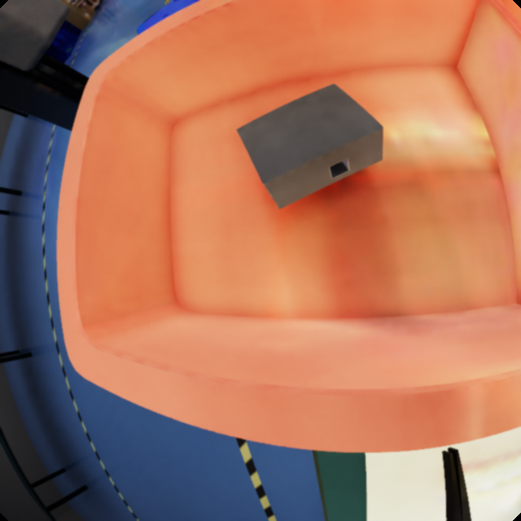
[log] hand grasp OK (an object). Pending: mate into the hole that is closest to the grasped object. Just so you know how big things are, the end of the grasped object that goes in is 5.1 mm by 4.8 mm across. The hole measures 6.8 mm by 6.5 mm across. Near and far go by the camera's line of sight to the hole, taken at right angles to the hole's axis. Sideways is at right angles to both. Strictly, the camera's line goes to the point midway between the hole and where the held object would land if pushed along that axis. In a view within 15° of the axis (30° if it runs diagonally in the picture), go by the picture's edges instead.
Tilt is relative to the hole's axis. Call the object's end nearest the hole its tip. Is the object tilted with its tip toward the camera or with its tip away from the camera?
It's tilted 8° with its tip away from the camera.

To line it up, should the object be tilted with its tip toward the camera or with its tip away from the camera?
Tilt it 8° with its tip toward the camera.

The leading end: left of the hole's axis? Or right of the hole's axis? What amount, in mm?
5.4 mm left

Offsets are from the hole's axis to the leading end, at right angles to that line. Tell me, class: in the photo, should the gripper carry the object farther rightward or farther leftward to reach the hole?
It should carry it farther rightward.

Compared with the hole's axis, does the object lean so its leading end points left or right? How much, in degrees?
2° right

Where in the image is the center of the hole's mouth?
(339, 168)

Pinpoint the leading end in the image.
(449, 450)

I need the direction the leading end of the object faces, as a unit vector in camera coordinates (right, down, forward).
[-0.20, -0.83, 0.52]

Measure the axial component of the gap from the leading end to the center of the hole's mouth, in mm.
95.3

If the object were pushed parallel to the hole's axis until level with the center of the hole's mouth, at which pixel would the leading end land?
(325, 175)
